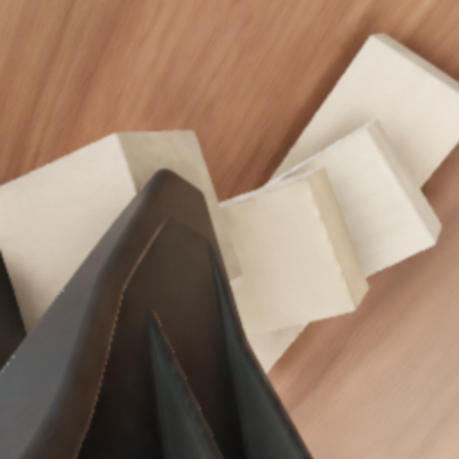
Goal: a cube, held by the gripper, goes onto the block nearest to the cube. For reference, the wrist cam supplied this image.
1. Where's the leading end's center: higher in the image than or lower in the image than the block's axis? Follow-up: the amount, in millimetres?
Higher, 11 mm

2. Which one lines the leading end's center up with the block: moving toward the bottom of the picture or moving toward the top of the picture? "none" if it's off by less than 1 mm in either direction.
Down

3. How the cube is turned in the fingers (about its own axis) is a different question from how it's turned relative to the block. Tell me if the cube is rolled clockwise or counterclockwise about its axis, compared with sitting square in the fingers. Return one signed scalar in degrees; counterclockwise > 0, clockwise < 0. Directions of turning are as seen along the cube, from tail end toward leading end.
1

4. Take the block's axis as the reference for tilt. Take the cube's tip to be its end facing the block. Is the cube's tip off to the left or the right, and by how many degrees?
The right, 2°

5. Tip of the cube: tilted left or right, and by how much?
Right by 2°

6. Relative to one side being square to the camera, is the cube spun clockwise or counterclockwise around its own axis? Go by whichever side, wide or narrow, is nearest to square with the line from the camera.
Counterclockwise

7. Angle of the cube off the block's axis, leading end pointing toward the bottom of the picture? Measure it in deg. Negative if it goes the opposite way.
6

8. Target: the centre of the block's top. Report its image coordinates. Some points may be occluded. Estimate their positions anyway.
(267,264)

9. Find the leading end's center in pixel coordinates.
(152,227)

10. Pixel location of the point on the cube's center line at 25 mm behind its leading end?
(82,247)

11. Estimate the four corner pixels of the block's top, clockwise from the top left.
(184,220), (306,177), (357,312), (232,342)

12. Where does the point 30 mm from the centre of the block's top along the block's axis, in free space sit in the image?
(214,312)

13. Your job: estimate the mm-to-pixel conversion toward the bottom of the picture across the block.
4.5

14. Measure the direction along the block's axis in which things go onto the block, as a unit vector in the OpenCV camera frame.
[0.47, -0.28, 0.83]

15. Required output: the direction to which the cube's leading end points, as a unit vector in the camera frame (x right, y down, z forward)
[0.50, -0.17, 0.85]

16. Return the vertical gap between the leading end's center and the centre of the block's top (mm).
20 mm

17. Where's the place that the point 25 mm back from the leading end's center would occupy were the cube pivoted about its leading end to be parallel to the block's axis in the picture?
(87,263)

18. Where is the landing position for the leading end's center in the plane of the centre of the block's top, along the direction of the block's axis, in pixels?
(192,205)
